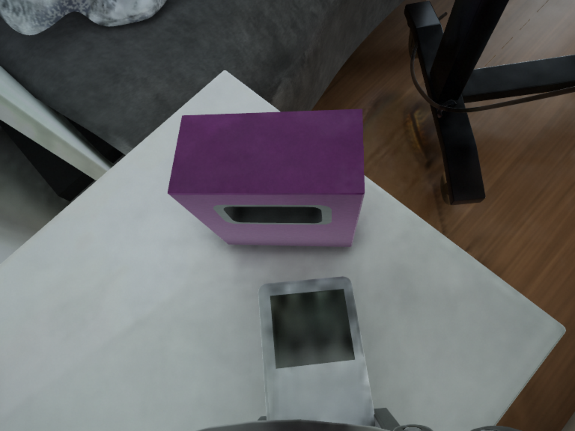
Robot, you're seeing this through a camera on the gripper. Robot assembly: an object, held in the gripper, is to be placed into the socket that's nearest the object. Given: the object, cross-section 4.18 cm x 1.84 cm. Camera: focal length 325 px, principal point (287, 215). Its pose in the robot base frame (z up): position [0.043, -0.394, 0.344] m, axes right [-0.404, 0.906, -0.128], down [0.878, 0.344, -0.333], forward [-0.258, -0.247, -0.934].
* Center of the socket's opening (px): (274, 215)
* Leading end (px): (303, 281)
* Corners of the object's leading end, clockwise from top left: (259, 282), (350, 274), (342, 281), (260, 288)
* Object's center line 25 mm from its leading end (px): (310, 340)
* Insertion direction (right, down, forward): [0.05, -0.94, 0.33]
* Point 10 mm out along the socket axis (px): (272, 234)

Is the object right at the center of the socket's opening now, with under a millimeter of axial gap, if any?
No
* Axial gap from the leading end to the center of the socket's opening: 32 mm
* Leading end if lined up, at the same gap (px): (269, 280)
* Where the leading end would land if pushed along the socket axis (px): (305, 215)

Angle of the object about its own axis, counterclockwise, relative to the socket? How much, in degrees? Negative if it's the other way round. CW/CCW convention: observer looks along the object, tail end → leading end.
-10

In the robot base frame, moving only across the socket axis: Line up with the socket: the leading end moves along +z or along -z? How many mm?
0 mm

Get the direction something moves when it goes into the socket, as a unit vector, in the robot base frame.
[-0.93, -0.36, 0.00]

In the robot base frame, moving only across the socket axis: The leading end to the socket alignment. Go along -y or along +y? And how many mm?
15 mm -y

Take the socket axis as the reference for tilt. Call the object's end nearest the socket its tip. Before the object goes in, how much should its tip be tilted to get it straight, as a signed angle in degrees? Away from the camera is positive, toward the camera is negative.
-2°

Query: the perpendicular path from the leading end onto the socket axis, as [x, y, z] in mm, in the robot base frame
[5.7, -14.8, 0.2]

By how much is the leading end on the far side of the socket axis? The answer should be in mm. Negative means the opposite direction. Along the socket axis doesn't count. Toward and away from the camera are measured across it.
-2

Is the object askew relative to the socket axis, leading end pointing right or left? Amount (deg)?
9° left

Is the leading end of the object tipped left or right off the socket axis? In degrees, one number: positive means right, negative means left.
-9

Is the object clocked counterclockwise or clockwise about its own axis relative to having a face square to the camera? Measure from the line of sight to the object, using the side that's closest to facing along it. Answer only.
Clockwise
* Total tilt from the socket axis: 9°
